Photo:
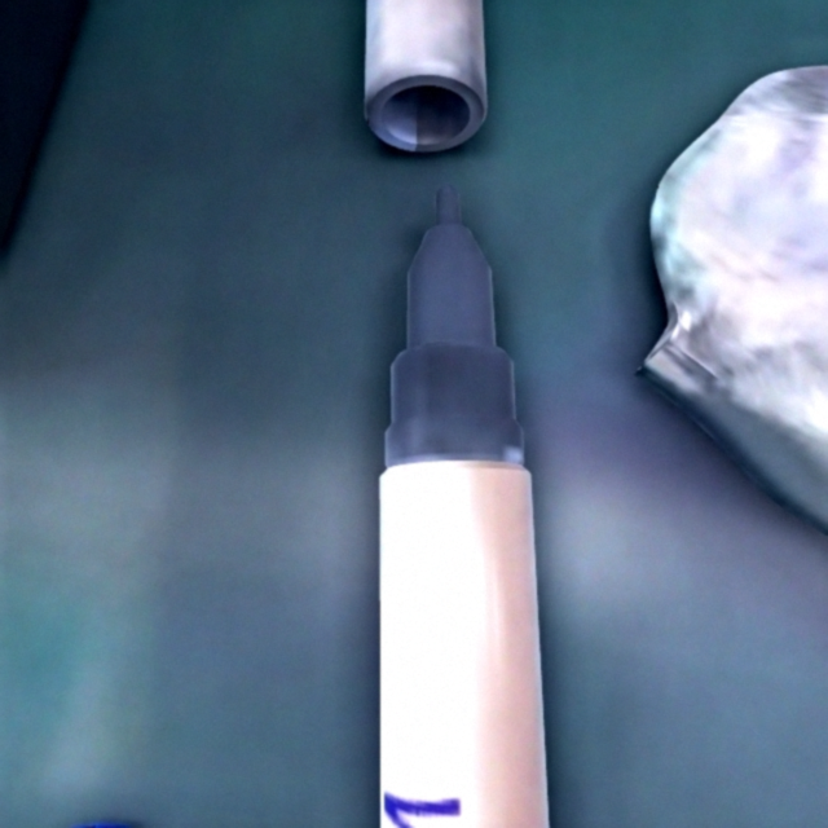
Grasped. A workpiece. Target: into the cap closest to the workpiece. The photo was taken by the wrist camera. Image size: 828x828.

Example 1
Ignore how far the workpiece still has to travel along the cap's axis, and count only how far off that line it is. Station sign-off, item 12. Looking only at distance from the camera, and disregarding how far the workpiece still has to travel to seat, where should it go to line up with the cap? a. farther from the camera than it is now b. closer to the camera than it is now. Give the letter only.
a
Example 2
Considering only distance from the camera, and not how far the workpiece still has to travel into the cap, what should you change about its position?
Move it farther from the camera
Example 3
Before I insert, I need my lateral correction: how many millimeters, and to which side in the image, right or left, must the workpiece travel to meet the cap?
2 mm, left
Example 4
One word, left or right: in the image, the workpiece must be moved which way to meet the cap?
left
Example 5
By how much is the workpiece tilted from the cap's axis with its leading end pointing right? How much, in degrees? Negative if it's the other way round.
0
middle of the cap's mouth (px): (425, 116)
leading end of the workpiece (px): (446, 183)
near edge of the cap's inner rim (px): (424, 85)
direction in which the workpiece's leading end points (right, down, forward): [-0.01, -0.98, 0.20]
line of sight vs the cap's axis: 54°
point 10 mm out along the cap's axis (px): (426, 189)
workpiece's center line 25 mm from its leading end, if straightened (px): (450, 388)
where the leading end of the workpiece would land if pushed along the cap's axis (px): (445, 104)
